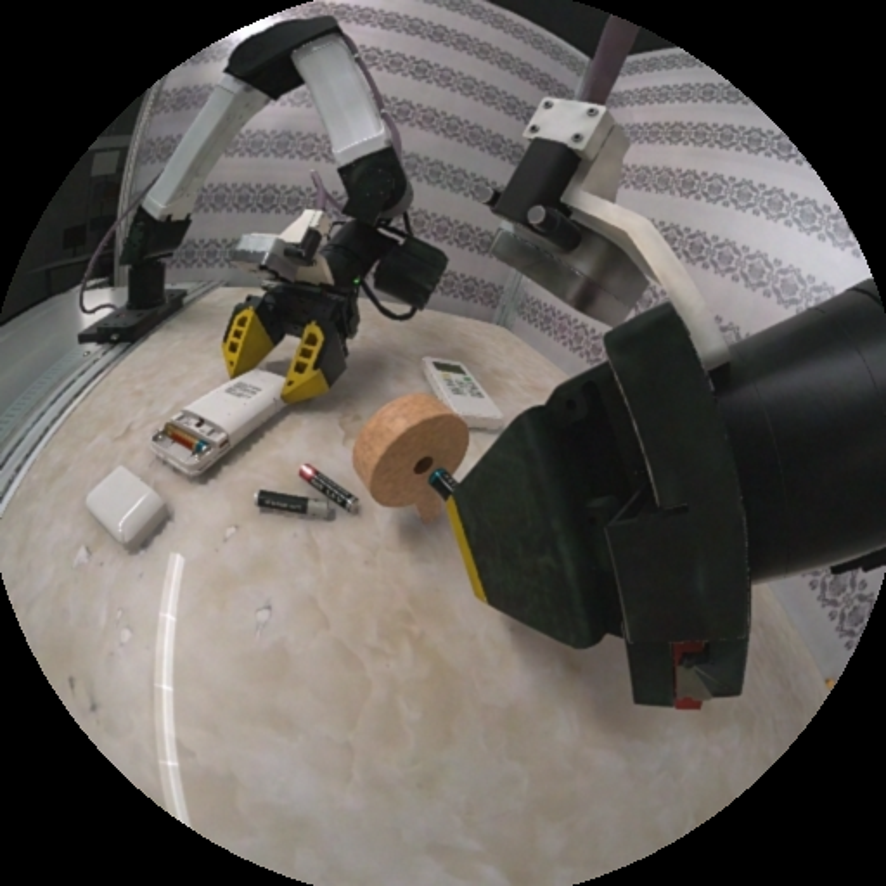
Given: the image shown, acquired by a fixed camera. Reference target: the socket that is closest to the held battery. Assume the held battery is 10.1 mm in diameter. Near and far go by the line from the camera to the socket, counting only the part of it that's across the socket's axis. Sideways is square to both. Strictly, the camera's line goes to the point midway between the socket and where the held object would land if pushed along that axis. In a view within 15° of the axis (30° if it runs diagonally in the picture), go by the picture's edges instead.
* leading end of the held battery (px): [436, 475]
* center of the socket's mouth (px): [423, 465]
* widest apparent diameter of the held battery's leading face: 22 px
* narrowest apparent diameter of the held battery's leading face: 11 px
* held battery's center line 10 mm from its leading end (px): [449, 490]
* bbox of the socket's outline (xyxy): [413, 456, 433, 474]
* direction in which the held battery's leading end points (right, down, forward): [-0.59, -0.59, 0.55]
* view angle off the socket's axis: 56.9°
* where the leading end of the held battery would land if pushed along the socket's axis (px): [427, 465]
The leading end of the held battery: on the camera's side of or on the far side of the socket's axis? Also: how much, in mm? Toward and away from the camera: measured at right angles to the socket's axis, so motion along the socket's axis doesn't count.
2.5 mm to the far side
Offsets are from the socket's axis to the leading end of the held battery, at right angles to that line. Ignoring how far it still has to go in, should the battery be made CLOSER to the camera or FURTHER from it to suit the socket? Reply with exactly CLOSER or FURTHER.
CLOSER
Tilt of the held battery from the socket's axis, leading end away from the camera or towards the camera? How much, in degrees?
0.3° towards
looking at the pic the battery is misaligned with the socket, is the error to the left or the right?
to the right
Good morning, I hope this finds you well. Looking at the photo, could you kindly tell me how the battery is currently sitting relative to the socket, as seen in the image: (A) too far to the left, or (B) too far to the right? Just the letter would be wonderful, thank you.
B
